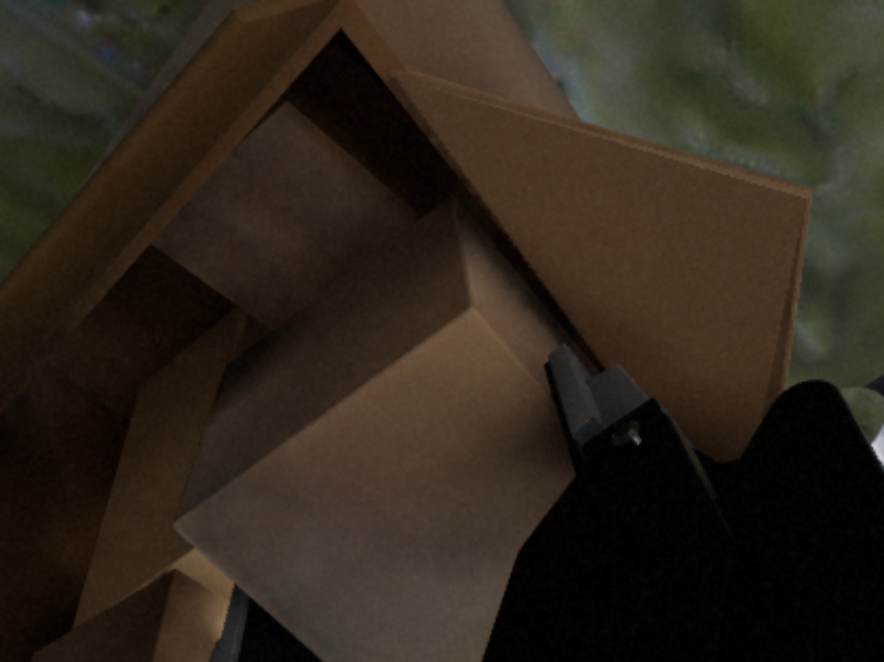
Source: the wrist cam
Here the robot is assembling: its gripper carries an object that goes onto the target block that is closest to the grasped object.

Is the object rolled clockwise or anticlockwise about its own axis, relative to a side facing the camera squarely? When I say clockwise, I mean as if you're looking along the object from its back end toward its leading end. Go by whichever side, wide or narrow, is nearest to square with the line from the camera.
anticlockwise
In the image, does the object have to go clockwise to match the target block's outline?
No.
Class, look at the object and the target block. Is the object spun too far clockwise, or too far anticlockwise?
clockwise
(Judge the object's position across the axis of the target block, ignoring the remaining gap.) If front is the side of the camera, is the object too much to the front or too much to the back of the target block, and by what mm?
Too much to the front, 8.1 mm.
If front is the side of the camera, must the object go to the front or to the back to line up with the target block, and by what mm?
To the back, 8.1 mm.
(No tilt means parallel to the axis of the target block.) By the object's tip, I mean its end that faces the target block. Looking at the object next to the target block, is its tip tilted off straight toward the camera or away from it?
Its tip is tilted off away from the camera.
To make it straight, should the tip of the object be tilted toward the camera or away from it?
The tip should be tilted 14° toward the camera.
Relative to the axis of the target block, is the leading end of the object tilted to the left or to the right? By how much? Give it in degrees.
1° right
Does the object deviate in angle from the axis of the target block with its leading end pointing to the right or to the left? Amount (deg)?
1° right
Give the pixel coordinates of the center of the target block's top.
(289, 233)
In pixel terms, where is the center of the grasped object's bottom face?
(423, 378)
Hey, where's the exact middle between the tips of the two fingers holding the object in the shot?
(427, 482)
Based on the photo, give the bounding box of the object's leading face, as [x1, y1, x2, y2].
[223, 192, 614, 539]
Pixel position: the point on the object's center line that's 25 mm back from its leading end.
(427, 440)
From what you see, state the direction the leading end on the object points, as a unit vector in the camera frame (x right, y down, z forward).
[-0.08, -0.38, 0.92]
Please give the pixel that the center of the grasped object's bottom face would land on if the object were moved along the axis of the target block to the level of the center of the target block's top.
(415, 214)
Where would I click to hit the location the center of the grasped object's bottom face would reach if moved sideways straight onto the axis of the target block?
(267, 402)
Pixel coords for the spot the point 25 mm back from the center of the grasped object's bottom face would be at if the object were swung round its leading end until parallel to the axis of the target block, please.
(428, 465)
